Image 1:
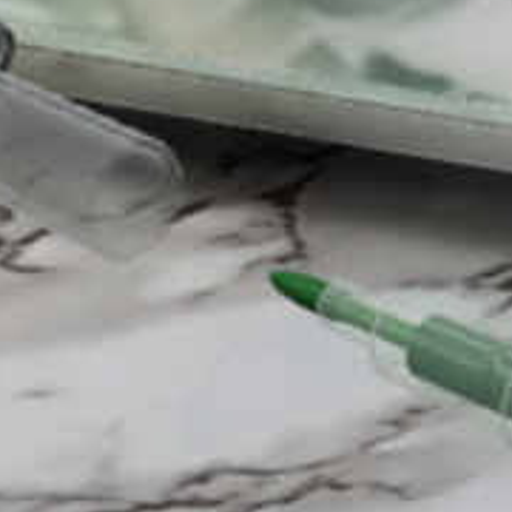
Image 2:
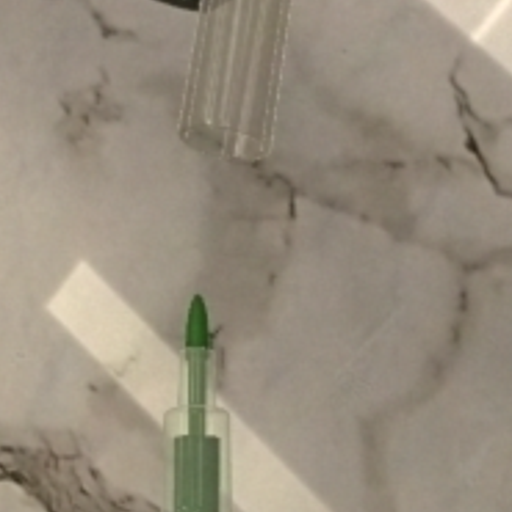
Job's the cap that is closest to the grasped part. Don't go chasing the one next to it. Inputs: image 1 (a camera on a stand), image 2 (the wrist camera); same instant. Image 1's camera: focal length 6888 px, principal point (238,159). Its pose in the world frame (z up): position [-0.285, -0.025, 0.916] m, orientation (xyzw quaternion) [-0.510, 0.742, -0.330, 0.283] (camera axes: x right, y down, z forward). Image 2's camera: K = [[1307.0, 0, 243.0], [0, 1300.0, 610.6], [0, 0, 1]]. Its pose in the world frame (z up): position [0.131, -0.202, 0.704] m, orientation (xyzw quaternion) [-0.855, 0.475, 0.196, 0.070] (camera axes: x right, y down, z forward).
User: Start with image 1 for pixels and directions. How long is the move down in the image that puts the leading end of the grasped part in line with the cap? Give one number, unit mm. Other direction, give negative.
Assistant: -0.5
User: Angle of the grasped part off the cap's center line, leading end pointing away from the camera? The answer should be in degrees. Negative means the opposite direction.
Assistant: -8
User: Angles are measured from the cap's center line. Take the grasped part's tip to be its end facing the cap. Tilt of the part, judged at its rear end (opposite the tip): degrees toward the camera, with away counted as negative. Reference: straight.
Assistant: -8°
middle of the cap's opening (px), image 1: (134,201)
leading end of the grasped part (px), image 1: (269,274)
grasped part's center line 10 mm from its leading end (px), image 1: (367,318)
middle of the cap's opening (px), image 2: (224,143)
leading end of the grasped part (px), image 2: (197,293)
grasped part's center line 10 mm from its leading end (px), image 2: (197,383)
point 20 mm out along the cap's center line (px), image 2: (196,322)
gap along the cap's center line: 16.7 mm
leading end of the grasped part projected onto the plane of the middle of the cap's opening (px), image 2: (220,143)
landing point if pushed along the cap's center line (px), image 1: (129,206)
